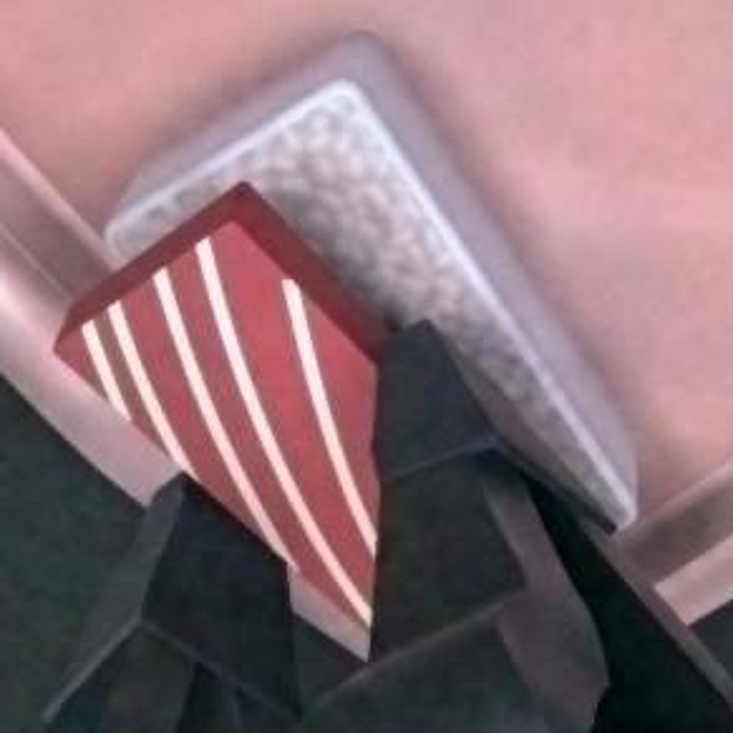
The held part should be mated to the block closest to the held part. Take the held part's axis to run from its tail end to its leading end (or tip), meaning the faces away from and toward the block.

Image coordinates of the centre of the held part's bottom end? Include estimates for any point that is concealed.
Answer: [363, 448]
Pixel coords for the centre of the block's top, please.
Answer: [379, 385]
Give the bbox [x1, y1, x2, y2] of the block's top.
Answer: [96, 80, 643, 633]
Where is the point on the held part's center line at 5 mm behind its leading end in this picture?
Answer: [360, 474]
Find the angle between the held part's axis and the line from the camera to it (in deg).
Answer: 38°
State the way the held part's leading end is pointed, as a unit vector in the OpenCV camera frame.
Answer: [0.07, -0.62, 0.78]
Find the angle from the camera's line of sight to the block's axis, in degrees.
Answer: 30°
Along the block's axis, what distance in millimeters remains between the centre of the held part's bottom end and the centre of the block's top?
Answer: 11.0 mm
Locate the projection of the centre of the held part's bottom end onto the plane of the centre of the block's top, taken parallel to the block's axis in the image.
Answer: [373, 403]
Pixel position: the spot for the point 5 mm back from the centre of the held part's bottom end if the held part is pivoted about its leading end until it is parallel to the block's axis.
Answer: [359, 470]
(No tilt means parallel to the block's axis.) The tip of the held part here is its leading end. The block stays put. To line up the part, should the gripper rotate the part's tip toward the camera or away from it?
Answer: Rotate the tip 6° away from the camera.
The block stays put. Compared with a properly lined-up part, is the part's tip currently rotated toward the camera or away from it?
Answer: The tip is rotated 6° toward the camera.
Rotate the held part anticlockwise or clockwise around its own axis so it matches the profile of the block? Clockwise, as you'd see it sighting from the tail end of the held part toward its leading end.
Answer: Clockwise
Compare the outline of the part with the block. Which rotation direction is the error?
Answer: Counterclockwise
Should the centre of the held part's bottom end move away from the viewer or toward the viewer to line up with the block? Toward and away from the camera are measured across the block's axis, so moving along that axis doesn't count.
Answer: Toward
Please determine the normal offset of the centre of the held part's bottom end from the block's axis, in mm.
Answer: 2.7 mm
